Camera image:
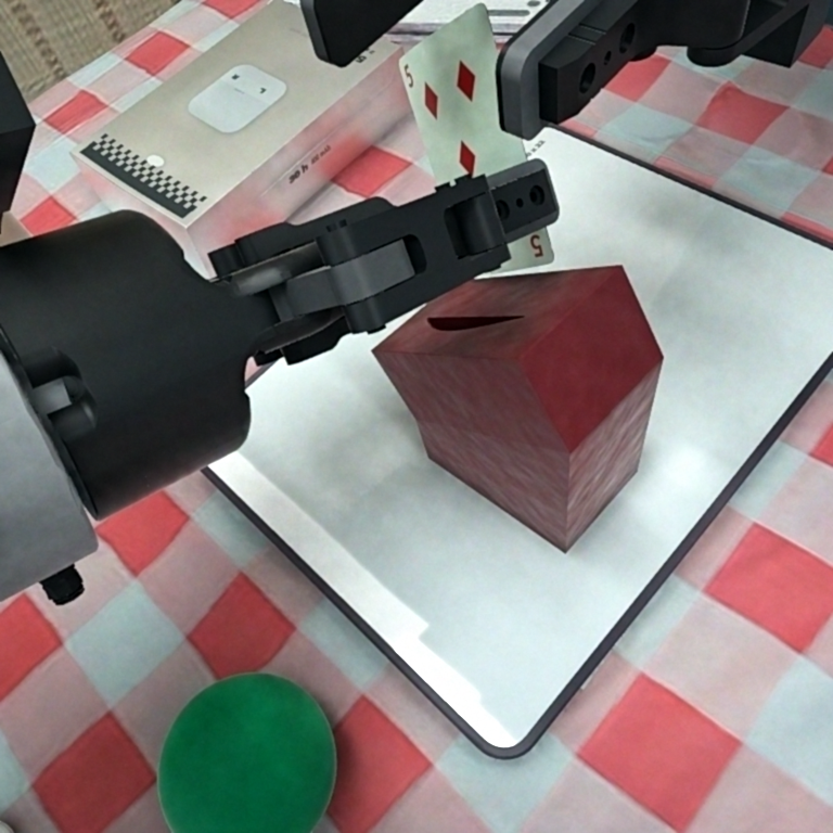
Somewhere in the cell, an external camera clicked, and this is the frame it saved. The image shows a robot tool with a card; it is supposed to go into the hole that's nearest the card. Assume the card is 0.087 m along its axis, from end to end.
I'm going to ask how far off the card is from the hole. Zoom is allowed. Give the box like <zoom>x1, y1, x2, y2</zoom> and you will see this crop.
<zoom>290, 10, 780, 500</zoom>
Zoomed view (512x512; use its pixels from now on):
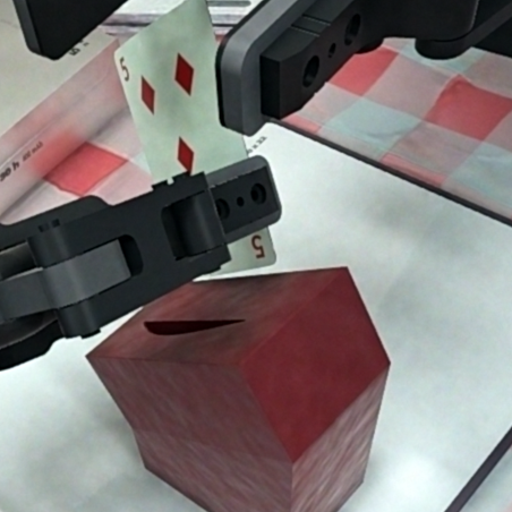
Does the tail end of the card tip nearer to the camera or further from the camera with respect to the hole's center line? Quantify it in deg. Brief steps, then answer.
If it were straight, the card would be seen about 73° from end-on
It's seen about 83° from end-on
Its tail end leans 83 - 73 = 10° further from the camera, so its leading end points nearer to the camera
Answer: 10° further
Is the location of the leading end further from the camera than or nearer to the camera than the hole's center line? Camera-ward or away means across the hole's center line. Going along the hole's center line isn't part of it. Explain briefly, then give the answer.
Leading end at (223, 273), hole at (181, 328)
Gap along the axis ≈ 3.9 mm
Pushed straight in, it lands at (228, 282)
Its miss has a component of 15.7 px further from the camera
Scale that way ≈ 0.88 px/mm
Offset = 15.7 / 0.88 = 17.8 mm
Answer: Further
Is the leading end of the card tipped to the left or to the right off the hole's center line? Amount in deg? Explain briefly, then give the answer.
Leading end at (223, 273)
50 mm back along its center line: (183, 135)
If it were straight, that would be at (157, 149)
The difference has a component of 30.4 px to the right
At about 2.97 px/mm, that's 30.4 / 2.97 = 10.2 mm
Its tail end leans asin(10.2 / 50) = 12° that way, so its leading end points to the left
Answer: 12° left
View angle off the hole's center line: 71°
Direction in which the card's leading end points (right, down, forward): [0.32, 0.91, 0.27]
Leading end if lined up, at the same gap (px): (176, 318)
